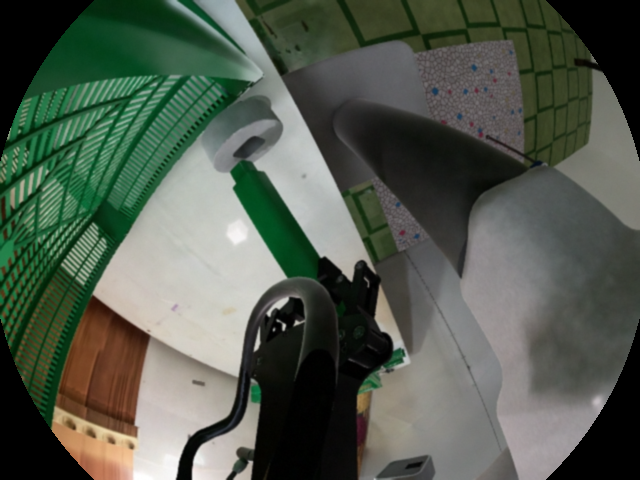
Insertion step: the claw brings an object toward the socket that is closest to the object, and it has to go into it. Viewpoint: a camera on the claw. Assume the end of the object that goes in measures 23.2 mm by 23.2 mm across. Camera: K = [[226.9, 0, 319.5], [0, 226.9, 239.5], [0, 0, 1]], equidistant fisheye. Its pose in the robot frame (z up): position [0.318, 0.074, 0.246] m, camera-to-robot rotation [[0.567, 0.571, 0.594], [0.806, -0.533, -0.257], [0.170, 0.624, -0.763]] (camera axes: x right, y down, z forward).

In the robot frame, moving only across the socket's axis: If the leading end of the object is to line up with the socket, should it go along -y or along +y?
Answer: +y

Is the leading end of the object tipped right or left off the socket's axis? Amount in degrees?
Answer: 1° right

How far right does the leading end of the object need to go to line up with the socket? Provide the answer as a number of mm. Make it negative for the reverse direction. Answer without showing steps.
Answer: 13.7

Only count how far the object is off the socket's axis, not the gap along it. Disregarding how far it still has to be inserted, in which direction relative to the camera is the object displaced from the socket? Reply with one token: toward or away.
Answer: away

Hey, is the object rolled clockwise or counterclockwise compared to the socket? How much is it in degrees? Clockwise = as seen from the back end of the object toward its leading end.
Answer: 3° counterclockwise

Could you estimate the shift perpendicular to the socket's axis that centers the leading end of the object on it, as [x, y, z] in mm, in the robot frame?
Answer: [0.1, 14.4, -0.2]

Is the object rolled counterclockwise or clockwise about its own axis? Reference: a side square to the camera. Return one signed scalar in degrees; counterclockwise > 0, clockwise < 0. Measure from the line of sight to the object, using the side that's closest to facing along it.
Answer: 29

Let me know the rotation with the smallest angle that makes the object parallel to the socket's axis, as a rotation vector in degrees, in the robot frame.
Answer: [0, 5, 0]

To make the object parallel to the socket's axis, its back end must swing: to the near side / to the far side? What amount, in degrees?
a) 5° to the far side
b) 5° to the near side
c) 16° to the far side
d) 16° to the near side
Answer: a

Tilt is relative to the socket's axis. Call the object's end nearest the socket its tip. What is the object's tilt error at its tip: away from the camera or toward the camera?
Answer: The tip is off by 5° away from the camera.
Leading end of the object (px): [241, 166]
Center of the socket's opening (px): [249, 147]
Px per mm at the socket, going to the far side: 0.5
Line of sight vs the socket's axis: 64°
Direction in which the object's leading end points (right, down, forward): [-0.55, -0.84, 0.03]

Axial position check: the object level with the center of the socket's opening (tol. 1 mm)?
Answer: No
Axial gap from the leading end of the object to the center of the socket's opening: 7.8 mm
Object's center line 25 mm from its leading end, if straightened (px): [257, 192]
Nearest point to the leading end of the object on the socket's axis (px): [254, 155]
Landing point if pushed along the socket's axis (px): [236, 159]
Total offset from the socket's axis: 14.4 mm
